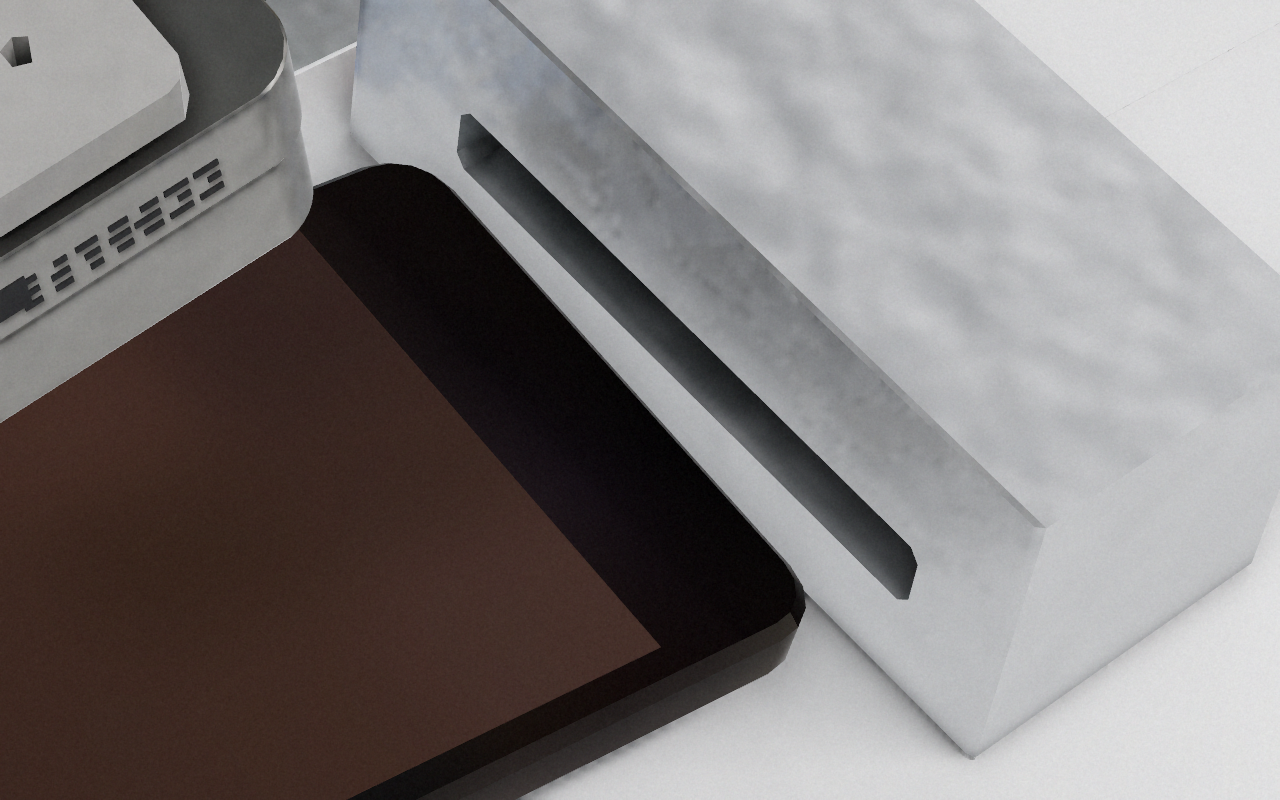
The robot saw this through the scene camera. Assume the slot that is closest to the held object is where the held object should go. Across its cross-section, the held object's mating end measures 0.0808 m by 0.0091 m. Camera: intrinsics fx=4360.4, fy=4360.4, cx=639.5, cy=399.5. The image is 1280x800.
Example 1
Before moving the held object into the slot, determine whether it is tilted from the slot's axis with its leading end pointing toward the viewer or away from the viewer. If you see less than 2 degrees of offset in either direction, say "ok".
Away
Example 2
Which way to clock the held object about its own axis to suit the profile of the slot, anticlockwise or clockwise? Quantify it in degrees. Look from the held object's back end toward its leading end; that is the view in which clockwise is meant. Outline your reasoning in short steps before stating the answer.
Across its leading end, its midline runs from [428, 184] to [807, 609]
Matched to the slot, that would run from [427, 185] to [808, 607]
So it's rolled about 0°
So: 0 degrees
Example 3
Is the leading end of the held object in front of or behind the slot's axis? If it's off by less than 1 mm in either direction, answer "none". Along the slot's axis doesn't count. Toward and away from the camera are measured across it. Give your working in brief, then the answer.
Leading end at [611, 390], slot at [678, 350]
Gap along the axis ≈ 10.3 mm
Pushed straight in, it lands at [678, 348]
Its miss has a component of 0.7 px toward the viewer
Scale that way ≈ 3.98 px/mm
Offset = 0.7 / 3.98 = 0.2 mm
So: none
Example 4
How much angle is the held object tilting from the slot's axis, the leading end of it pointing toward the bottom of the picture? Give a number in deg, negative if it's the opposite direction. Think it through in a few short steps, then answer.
Leading end at [611, 390]
50 mm back along its center line: [264, 541]
If it were straight, that would be at [271, 600]
The difference has a component of 53.4 px toward the top of the picture
At about 9.02 px/mm, that's 53.4 / 9.02 = 5.9 mm
Its back end leans asin(5.9 / 50) = 7° that way, so its leading end points toward the bottom of the picture
So: 7
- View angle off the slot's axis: 62 degrees
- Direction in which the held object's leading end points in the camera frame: [0.76, -0.34, 0.55]
